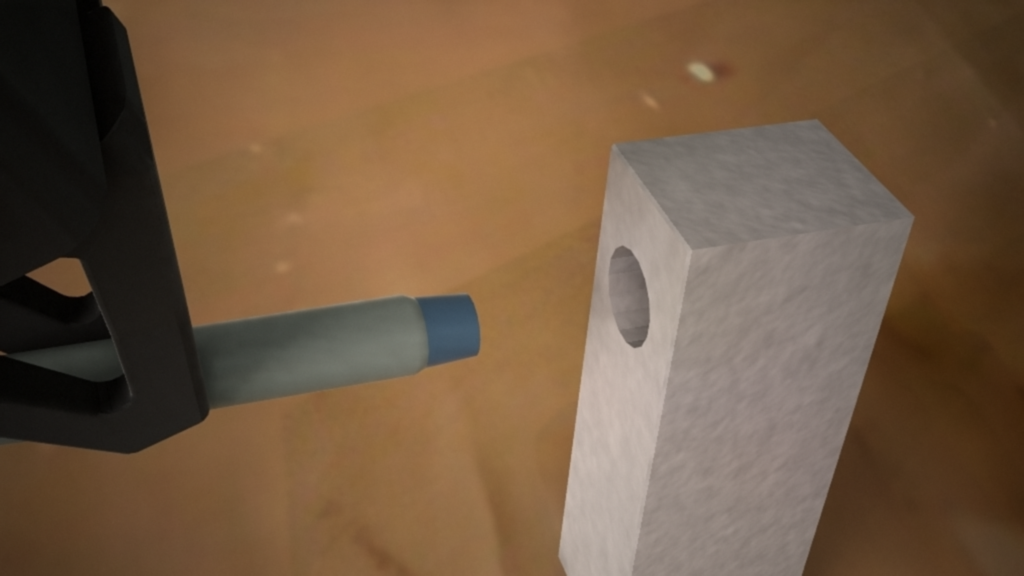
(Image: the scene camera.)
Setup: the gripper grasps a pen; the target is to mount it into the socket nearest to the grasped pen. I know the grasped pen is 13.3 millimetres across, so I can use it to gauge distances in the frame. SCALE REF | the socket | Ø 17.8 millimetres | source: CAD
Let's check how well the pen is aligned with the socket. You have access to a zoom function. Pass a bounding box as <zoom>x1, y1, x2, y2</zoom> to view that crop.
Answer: <zoom>120, 0, 680, 560</zoom>
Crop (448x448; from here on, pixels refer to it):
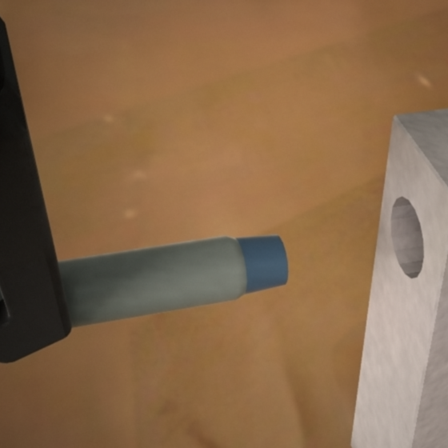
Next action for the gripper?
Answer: It's lined up and straight, so slide it straight in.
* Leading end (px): [280, 259]
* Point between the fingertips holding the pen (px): [26, 315]
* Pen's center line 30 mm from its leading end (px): [137, 283]
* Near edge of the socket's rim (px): [422, 235]
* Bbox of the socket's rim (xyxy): [390, 197, 423, 278]
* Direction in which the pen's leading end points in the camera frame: [0.94, -0.14, 0.32]
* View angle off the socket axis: 68.3 deg
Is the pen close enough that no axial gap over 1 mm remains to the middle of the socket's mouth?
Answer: No
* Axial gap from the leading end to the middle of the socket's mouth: 28.9 mm
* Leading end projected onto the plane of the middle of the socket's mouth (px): [407, 239]
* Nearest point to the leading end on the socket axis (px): [279, 257]
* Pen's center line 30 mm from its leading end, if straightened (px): [136, 282]
